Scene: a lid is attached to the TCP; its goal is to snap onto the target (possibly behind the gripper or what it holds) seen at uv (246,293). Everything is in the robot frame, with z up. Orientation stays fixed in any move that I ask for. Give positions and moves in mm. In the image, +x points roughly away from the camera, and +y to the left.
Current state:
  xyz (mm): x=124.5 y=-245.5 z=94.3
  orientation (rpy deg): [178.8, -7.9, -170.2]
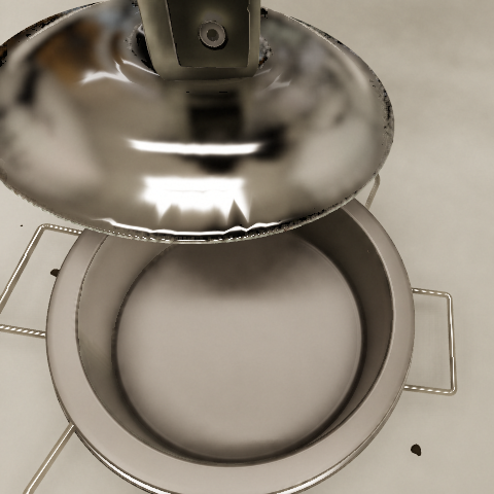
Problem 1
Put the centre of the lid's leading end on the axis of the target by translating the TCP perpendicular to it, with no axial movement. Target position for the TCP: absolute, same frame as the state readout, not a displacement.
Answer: x=83.6 y=-253.6 z=94.3
